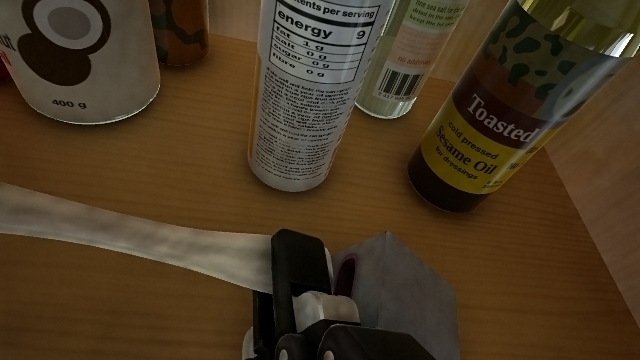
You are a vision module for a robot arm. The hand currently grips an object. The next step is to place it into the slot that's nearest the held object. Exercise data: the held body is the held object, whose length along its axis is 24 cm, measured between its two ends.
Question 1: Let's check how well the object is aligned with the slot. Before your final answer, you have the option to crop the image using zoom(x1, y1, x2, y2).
zoom(160, 70, 430, 340)
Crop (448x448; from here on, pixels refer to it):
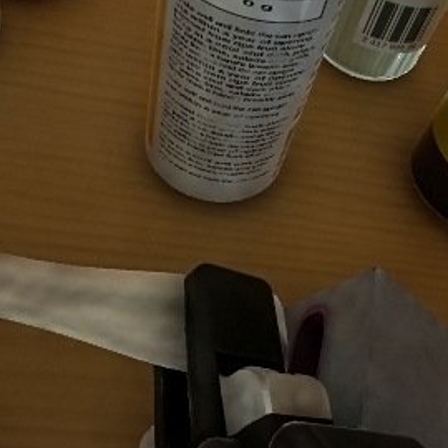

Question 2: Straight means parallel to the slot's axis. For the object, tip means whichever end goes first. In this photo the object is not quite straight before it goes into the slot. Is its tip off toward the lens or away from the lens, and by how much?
Away from the lens, 11.2°

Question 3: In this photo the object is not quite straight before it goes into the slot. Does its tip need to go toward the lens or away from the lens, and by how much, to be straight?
Toward the lens, 11.2°

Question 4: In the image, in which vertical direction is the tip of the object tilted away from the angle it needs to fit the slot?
Up

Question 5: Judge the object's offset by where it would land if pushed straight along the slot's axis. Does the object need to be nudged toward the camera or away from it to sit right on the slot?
Toward it

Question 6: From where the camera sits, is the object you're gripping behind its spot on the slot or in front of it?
Behind
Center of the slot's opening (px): (306, 353)
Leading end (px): (278, 337)
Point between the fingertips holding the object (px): (210, 291)
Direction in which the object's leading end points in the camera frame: [0.78, 0.26, 0.56]
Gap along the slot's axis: 5.6 mm
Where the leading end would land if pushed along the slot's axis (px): (294, 348)
